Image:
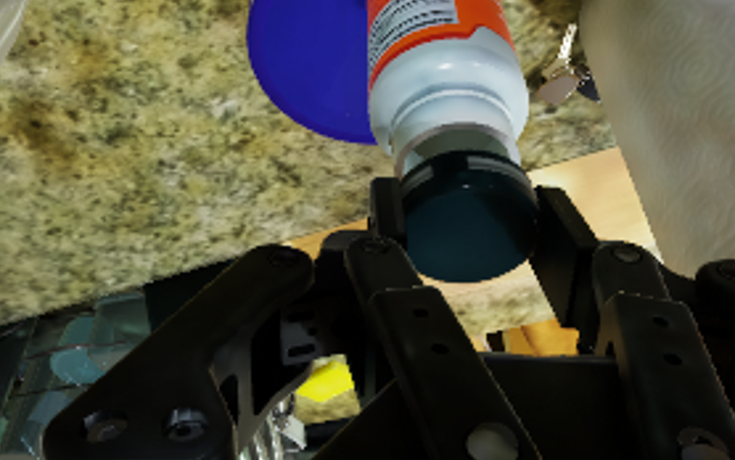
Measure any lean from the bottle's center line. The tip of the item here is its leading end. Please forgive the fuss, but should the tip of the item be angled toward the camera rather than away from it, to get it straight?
Yes
